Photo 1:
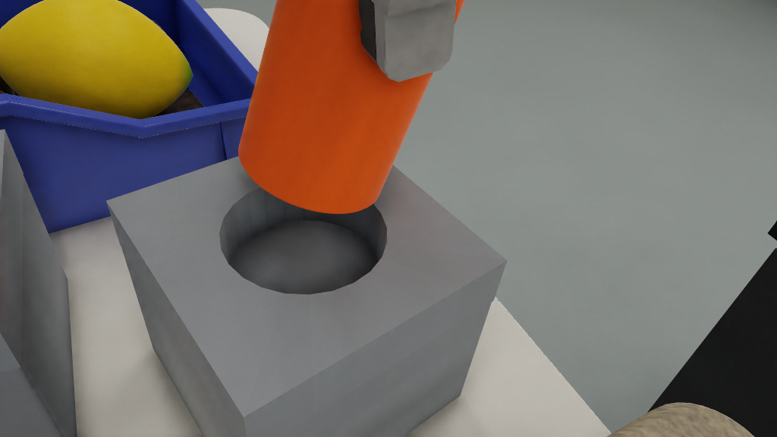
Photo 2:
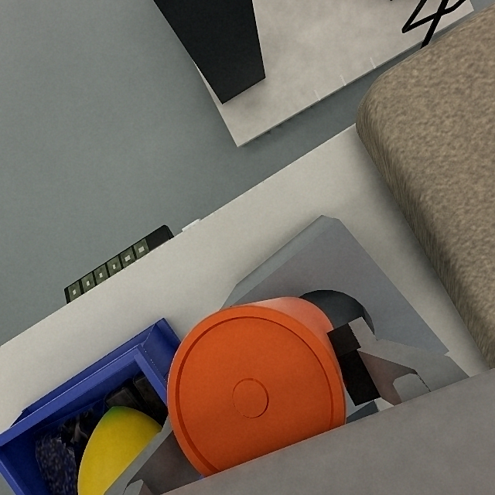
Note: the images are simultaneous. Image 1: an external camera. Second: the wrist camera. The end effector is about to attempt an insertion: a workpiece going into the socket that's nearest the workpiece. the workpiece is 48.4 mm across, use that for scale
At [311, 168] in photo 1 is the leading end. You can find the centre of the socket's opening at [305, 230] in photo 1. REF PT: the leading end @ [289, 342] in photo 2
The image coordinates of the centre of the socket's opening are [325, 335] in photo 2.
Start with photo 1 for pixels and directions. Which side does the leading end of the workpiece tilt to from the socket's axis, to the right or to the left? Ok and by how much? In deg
16° left
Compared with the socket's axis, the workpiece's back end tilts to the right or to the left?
right
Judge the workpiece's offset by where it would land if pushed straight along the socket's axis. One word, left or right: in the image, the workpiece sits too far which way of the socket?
right
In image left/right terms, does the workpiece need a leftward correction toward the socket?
Yes
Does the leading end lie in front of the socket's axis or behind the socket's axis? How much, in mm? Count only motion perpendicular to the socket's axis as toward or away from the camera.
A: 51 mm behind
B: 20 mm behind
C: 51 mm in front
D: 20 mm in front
B
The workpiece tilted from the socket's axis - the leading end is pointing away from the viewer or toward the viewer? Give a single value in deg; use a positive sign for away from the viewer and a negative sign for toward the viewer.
-5
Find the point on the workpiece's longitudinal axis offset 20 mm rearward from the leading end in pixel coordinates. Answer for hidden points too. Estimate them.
[329, 116]
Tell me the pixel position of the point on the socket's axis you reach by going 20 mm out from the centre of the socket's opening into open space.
[304, 181]
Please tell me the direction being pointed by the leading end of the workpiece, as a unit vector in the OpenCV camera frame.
[-0.36, 0.76, 0.54]
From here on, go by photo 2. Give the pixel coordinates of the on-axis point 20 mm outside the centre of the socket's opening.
[330, 352]
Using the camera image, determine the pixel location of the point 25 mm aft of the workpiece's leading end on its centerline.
[282, 352]
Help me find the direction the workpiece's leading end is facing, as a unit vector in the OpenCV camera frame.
[0.25, 0.13, 0.96]
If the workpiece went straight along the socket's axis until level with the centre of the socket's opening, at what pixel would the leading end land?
[289, 334]
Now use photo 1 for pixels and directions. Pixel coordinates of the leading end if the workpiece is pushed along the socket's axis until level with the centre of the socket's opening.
[311, 190]
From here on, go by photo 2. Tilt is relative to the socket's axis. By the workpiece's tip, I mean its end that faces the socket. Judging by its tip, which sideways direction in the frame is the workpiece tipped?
Right
